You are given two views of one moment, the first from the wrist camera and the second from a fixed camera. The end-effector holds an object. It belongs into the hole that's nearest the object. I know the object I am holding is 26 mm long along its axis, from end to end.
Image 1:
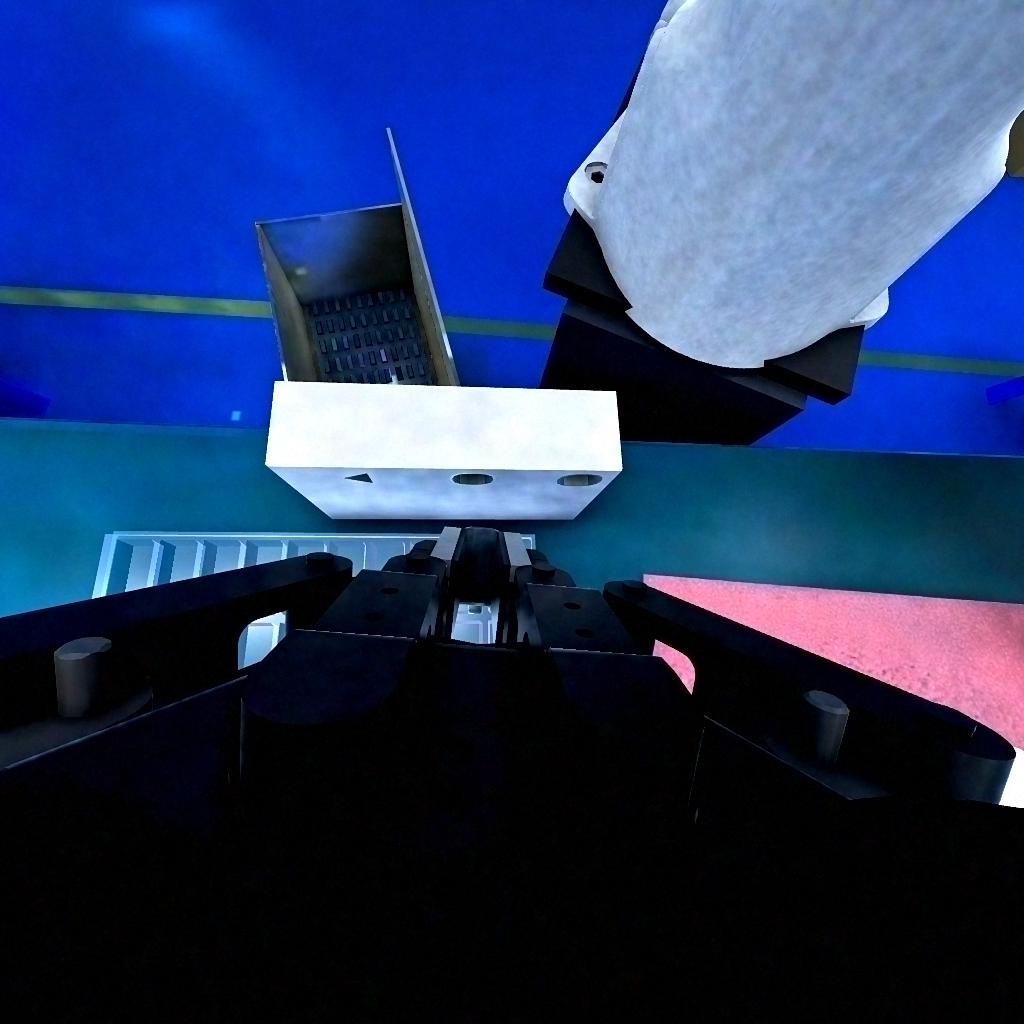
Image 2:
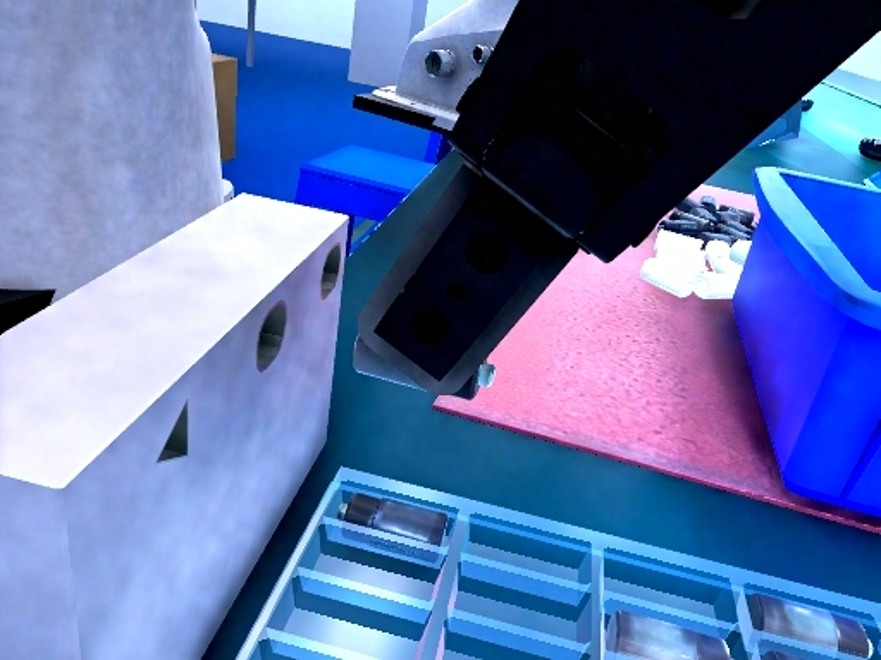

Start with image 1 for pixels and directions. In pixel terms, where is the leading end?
(482, 530)

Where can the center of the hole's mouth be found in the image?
(472, 479)

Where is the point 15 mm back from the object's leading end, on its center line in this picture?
(477, 576)

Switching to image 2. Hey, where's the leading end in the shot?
(363, 342)

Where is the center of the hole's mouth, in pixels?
(272, 335)

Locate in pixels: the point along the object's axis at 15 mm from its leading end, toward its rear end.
(436, 361)

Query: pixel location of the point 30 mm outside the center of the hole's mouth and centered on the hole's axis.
(419, 370)

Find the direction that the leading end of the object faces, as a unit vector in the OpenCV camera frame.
[-0.95, -0.25, 0.19]

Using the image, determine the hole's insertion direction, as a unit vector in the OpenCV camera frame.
[-0.97, -0.22, 0.09]

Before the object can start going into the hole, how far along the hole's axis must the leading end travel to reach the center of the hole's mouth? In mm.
18 mm

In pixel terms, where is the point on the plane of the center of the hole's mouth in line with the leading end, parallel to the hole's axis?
(278, 322)

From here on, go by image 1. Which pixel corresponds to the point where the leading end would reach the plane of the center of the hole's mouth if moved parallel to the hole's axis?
(481, 478)

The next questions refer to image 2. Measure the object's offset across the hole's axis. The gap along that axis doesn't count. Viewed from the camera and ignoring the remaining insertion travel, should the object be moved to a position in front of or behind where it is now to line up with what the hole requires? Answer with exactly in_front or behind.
in_front

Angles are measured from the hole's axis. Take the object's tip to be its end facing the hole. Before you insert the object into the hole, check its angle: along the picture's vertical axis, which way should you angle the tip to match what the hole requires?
Down

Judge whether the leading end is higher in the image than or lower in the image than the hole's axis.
Higher

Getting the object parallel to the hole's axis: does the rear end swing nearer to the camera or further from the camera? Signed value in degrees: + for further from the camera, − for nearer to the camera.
5

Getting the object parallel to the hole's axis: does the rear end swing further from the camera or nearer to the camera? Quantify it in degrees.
5° further
